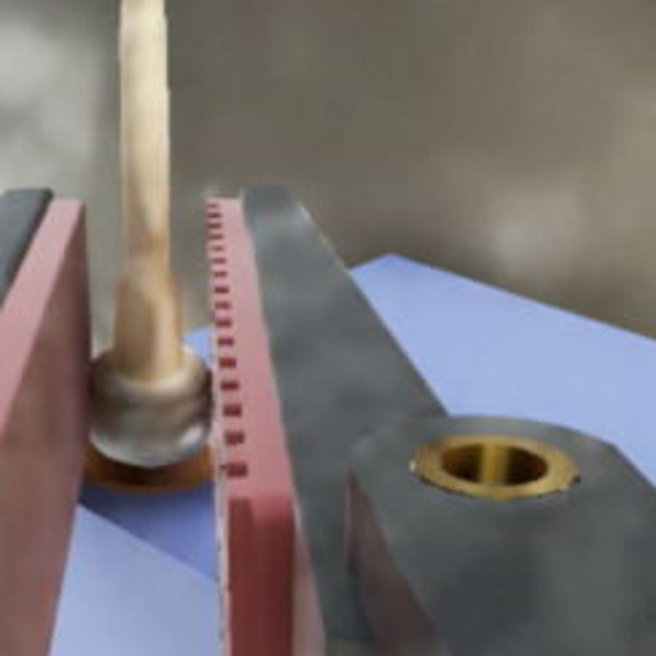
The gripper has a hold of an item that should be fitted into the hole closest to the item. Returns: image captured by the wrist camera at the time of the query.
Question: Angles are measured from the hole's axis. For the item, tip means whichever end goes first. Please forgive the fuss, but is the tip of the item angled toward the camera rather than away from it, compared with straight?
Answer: No
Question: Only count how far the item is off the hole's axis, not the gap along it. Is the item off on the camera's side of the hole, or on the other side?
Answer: the camera's side
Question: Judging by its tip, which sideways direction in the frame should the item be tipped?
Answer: Left
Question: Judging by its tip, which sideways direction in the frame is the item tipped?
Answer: Right
